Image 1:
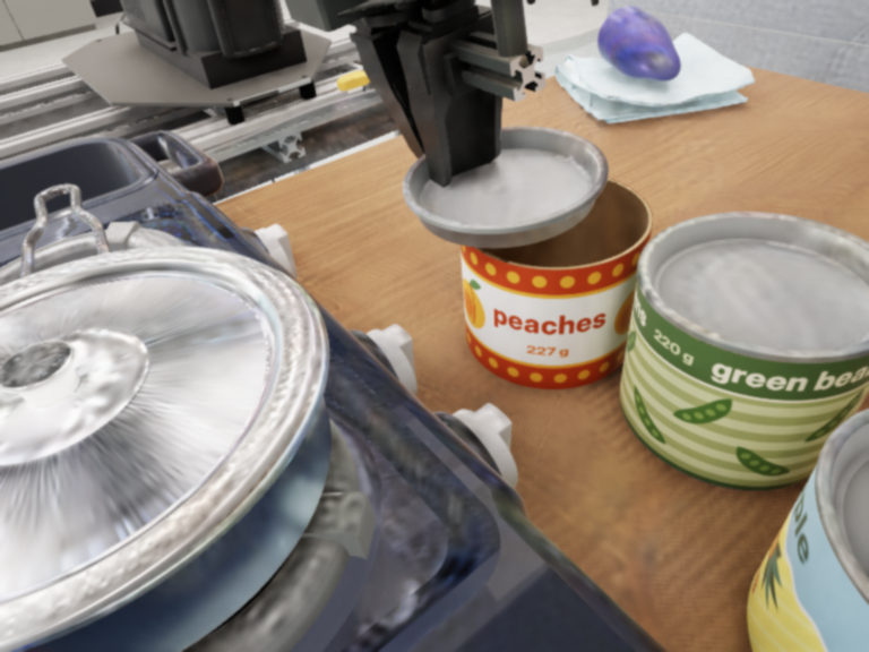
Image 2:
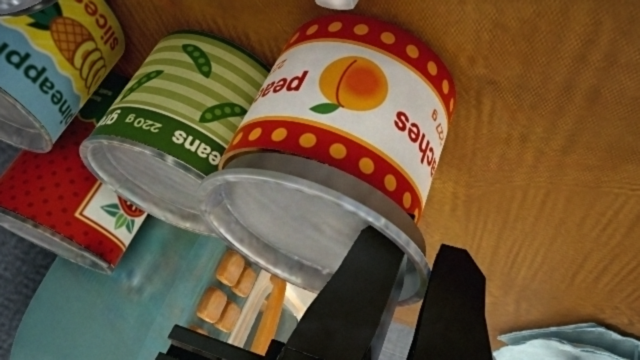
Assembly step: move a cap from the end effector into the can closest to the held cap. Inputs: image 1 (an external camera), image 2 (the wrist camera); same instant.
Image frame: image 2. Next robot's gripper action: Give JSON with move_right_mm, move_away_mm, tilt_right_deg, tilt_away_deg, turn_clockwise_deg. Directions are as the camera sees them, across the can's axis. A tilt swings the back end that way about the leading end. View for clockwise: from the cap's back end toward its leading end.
{"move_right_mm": -3.5, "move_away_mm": 16.4, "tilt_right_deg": 0, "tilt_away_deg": 3, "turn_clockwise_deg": 0}
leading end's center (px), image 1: (504, 196)
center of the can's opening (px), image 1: (553, 215)
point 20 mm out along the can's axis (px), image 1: (556, 160)
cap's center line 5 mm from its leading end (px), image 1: (503, 182)
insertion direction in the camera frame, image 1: [0.09, 0.75, 0.65]
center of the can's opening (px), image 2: (312, 210)
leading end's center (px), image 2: (319, 222)
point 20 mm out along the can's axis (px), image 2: (287, 266)
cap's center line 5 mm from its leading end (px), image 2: (313, 237)
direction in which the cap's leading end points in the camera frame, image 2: [0.36, -0.79, 0.49]
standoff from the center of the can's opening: 9.2 mm
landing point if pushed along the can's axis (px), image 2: (331, 194)
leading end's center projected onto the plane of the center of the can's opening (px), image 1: (505, 220)
